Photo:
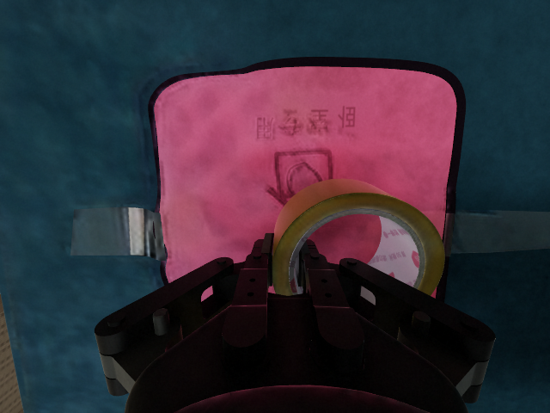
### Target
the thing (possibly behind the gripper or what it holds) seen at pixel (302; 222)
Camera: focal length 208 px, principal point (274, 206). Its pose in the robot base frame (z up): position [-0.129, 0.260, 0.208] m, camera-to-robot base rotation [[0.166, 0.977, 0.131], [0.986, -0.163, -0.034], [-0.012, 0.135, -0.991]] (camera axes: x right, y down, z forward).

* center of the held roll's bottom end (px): (336, 236)
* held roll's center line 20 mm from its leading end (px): (343, 248)
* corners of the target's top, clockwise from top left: (147, 67), (463, 63), (431, 353), (171, 351)
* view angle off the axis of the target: 14°
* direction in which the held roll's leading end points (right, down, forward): [0.02, -0.29, 0.96]
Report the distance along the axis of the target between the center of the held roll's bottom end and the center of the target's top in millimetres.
Unclear from nearly end-on: roughly 31 to 53 mm. A side view would help.
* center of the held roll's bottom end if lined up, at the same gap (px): (307, 231)
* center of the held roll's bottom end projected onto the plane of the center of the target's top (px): (325, 226)
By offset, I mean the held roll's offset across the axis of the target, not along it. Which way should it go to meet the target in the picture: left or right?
Left
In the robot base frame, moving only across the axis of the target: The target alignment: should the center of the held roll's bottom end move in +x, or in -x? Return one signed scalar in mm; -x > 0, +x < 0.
8.2
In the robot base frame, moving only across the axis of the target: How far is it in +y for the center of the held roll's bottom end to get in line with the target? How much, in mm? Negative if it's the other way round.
-22.9
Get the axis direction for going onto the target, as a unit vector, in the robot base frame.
[0.00, 0.00, -1.00]
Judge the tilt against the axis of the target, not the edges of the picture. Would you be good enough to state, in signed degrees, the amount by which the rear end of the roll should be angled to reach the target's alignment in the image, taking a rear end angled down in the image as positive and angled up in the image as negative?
-9°
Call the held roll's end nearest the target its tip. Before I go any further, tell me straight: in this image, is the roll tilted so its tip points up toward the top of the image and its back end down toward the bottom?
Yes
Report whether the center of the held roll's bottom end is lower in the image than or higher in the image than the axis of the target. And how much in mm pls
4.3 mm lower
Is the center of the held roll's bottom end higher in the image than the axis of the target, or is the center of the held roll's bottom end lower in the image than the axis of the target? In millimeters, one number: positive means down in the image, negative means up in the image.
4.3
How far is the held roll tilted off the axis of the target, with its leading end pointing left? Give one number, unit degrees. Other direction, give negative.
-1
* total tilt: 9°
